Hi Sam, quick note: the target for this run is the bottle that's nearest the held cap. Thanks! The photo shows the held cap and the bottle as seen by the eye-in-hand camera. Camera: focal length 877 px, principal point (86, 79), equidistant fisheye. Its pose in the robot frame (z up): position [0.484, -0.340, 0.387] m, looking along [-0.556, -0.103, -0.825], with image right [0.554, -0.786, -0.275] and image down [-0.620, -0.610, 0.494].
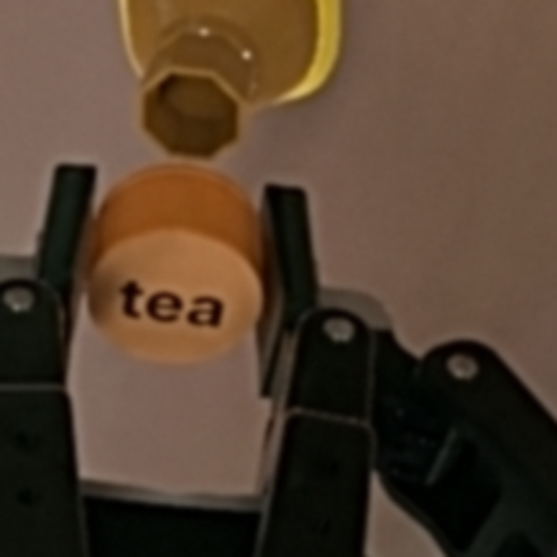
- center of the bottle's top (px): (190, 116)
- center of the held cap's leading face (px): (177, 229)
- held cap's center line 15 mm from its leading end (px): (174, 280)
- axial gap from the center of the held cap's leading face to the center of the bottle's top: 35.7 mm
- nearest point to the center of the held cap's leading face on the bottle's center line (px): (156, 216)
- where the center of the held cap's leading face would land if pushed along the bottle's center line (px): (208, 127)

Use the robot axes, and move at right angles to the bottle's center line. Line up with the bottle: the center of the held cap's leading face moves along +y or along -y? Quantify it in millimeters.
4.7 mm +y

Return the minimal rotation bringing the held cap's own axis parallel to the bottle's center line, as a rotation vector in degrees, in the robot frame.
[-6, -8, 0]

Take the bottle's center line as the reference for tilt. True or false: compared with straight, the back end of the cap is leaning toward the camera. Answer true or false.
true

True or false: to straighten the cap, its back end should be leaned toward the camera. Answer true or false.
false

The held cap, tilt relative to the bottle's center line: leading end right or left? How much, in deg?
9° left

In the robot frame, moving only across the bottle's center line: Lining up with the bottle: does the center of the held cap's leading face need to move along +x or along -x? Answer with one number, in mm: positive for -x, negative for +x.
0.6

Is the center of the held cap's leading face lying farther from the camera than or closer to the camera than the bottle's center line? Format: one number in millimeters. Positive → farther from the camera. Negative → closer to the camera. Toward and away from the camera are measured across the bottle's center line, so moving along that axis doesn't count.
1.4

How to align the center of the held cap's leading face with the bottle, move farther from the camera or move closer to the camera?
closer

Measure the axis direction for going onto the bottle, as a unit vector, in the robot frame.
[0.00, 0.00, -1.00]
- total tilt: 10°
